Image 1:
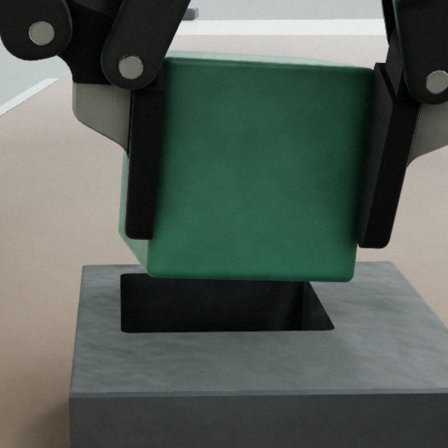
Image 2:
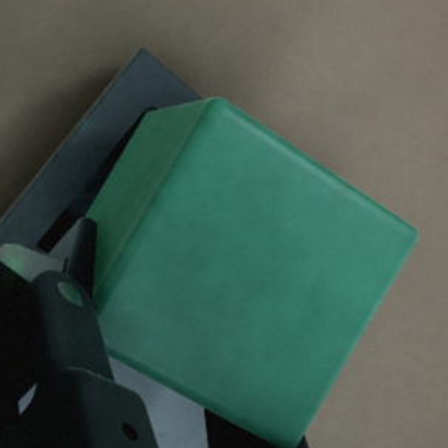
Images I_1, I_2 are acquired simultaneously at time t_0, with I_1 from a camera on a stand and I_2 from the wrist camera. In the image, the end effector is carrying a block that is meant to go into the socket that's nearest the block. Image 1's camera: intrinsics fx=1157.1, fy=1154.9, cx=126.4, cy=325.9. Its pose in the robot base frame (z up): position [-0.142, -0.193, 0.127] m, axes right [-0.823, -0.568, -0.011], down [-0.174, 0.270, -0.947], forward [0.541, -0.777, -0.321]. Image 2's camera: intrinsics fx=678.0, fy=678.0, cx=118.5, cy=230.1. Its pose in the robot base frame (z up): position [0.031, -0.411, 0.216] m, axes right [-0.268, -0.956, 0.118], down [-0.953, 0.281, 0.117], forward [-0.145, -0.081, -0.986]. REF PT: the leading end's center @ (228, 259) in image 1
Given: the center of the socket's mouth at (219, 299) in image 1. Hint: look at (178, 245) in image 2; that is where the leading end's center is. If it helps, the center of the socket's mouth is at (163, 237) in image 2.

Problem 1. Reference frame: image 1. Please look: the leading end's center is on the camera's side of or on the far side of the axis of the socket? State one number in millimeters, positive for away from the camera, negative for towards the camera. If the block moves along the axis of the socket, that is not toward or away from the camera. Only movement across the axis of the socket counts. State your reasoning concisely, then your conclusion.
Image 1: leading end at (228, 259), socket at (219, 299)
Image 2: leading end at (178, 245), socket at (163, 237)
Let g be the gap along the axis, d the offset away from image 1's camera, and s the offset to the right in image 1
s ≈ 2.0 mm
In image 1 it looks 10.3 mm out along the axis: 0.95 g + 0.3 d = 10.3
In image 2 it looks -0.3 mm across the axis (down is positive): -0.99 d + 0.17 s = -0.3
Solving: g = 10.6 mm, d = 0.6 mm
Answer: +0.6
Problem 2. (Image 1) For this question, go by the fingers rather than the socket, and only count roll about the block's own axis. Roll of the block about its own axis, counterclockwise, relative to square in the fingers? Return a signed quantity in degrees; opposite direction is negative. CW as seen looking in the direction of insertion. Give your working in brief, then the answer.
Across its leading end, its midline runs from (131, 256) to (322, 261)
Square in the fingers, that would run from (130, 253) to (325, 264)
So it's rolled about 7° counterclockwise
Answer: +7
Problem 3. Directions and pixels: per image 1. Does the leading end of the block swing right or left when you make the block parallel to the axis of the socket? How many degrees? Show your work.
Leading end at (228, 259)
30 mm back along its center line: (238, 139)
If it were straight, that would be at (230, 140)
The difference has a component of 8.0 px right
At about 4.11 px/mm, that's 8.0 / 4.11 = 1.9 mm
Its rear end leans asin(1.9 / 30) = 4° that way, so its leading end points left
Answer: 4° right
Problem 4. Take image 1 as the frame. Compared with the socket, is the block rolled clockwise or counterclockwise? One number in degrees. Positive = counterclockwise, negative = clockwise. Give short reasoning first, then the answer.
Across its leading end, its midline runs from (131, 256) to (322, 261)
Matched to the socket, that would run from (130, 253) to (325, 264)
So it's rolled about 8° counterclockwise
Answer: +8
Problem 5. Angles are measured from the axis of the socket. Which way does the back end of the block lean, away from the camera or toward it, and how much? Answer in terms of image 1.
Away from the camera, 4 degrees.
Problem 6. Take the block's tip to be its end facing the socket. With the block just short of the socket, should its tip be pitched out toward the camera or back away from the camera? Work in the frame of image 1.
Back away from the camera
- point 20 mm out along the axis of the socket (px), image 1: (220, 223)
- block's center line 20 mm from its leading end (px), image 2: (204, 258)
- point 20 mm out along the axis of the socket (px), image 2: (178, 247)
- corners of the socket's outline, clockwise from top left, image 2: (150, 102), (291, 222), (175, 365), (29, 252)
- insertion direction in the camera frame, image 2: [-0.12, -0.12, 0.99]
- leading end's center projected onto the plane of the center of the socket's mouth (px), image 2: (170, 240)
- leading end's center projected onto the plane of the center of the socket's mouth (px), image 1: (227, 299)
